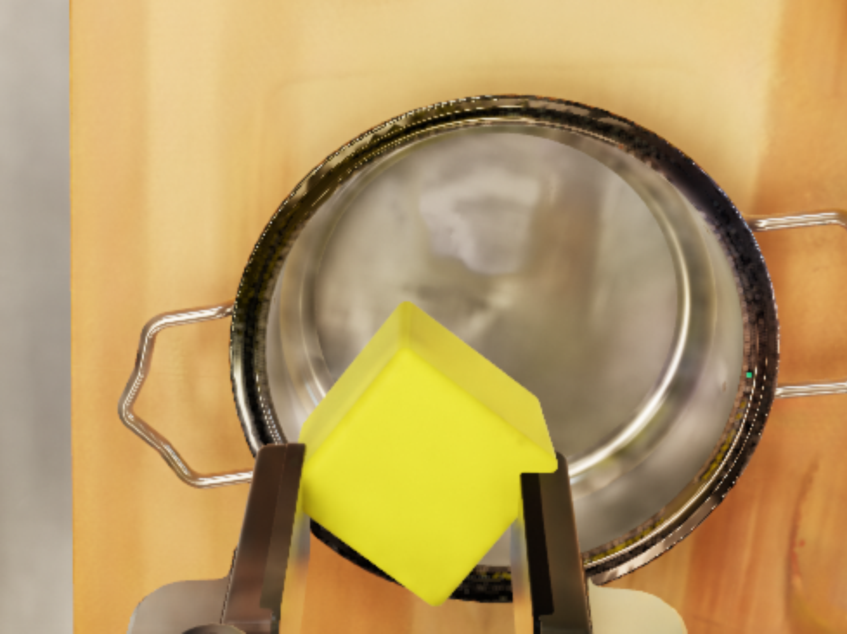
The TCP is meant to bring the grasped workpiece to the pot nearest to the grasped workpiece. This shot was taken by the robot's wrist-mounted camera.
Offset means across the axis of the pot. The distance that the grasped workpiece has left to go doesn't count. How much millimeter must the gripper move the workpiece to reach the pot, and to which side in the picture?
15.2 mm to the right

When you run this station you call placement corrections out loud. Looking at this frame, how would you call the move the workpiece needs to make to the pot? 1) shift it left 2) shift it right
2

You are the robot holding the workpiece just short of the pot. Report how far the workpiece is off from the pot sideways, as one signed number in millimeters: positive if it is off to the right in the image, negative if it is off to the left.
-15.2 mm

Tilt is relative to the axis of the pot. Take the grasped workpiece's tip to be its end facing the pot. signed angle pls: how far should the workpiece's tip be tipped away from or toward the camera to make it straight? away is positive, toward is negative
-6°

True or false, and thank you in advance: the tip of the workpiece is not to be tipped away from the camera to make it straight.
True

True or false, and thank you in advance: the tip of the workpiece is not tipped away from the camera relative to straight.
False
